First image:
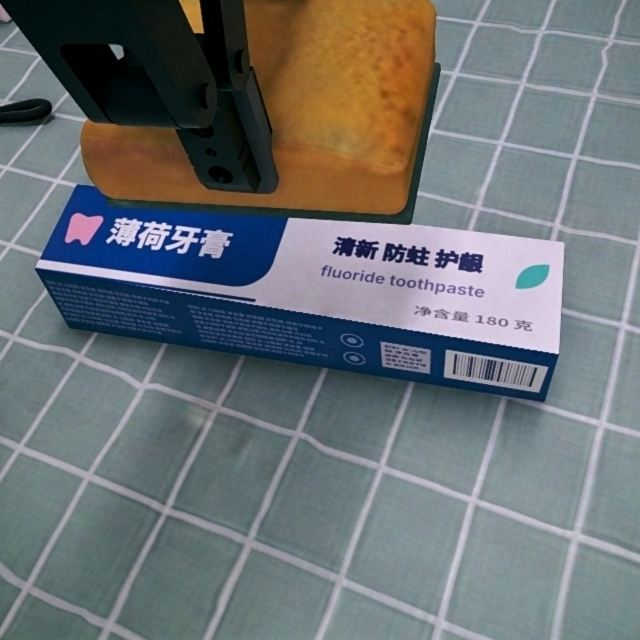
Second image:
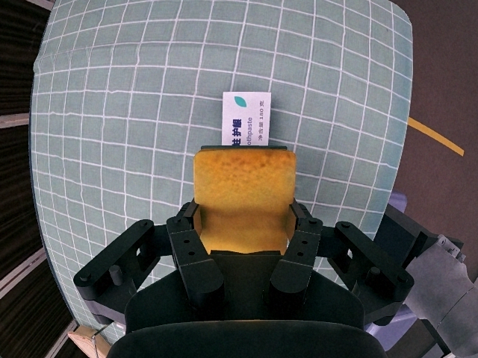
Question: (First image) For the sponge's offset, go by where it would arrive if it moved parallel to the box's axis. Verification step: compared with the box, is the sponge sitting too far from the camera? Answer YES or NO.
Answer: NO
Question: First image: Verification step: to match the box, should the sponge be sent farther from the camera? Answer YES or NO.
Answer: YES
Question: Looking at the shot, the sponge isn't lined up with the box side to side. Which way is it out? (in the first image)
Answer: Right
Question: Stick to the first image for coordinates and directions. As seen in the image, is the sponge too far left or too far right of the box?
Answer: Too far right
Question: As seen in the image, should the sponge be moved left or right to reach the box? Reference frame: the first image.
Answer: Left
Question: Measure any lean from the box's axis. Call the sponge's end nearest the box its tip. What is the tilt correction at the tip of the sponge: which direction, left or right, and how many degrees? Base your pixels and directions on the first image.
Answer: Left, 2°
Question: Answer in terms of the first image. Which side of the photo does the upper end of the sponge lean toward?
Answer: The left.
